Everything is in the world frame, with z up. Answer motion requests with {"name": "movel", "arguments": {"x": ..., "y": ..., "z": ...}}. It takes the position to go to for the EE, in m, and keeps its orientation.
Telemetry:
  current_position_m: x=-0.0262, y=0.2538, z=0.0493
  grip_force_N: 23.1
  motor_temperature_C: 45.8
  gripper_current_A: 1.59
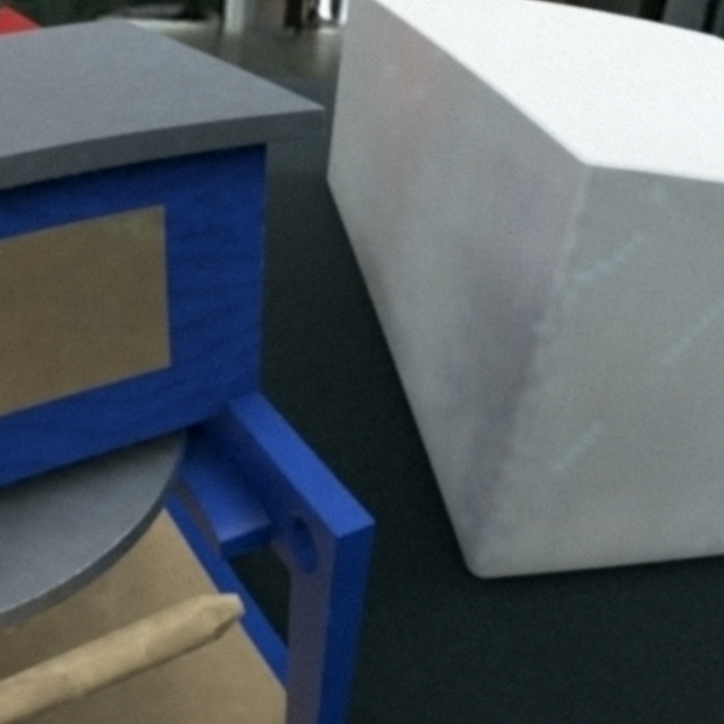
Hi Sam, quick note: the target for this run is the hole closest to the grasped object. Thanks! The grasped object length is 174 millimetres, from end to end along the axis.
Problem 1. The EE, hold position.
{"name": "movel", "arguments": {"x": -0.0262, "y": 0.2538, "z": 0.0493}}
